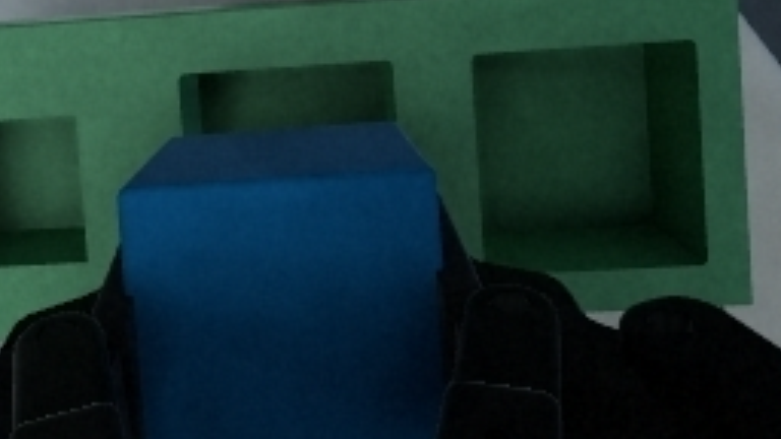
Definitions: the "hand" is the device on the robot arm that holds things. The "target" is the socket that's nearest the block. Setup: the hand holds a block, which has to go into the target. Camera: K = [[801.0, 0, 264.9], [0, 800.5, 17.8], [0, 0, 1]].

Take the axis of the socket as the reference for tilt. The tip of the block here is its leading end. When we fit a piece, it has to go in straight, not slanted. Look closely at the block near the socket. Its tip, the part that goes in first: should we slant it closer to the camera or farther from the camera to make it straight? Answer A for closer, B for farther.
A
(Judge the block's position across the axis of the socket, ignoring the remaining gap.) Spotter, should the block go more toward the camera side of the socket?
Yes
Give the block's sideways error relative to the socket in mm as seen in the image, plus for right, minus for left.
+1.3 mm
